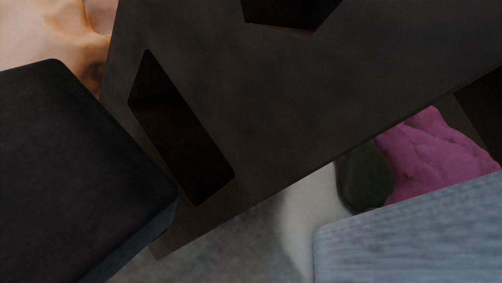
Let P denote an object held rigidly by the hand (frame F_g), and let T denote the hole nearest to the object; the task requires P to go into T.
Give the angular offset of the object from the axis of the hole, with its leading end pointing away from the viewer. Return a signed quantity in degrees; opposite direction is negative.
-8

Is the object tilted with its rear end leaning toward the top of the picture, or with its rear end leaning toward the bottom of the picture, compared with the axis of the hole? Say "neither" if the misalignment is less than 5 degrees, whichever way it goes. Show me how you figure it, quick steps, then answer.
Leading end at [123, 146]
20 mm back along its center line: [44, 190]
If it were straight, that would be at [35, 175]
The difference has a component of 17.5 px toward the bottom of the picture
At about 4.39 px/mm, that's 17.5 / 4.39 = 4.0 mm
Its rear end leans asin(4.0 / 20) = 12° that way, so its leading end points toward the top of the picture
Answer: Down

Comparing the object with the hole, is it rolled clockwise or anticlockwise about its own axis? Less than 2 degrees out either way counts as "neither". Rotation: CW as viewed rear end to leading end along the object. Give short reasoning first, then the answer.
Across its leading end, its midline runs from [73, 91] to [179, 207]
Matched to the hole, that would run from [70, 84] to [178, 210]
So it's rolled about 8° anticlockwise
Answer: Anticlockwise
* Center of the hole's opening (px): [173, 133]
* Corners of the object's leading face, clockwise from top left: [58, 53], [185, 188], [175, 220], [83, 118]
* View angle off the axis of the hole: 58 degrees
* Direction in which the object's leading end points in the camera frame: [0.61, -0.51, 0.60]
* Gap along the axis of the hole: 17.3 mm
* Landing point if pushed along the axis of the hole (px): [173, 130]
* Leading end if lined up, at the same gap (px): [123, 150]
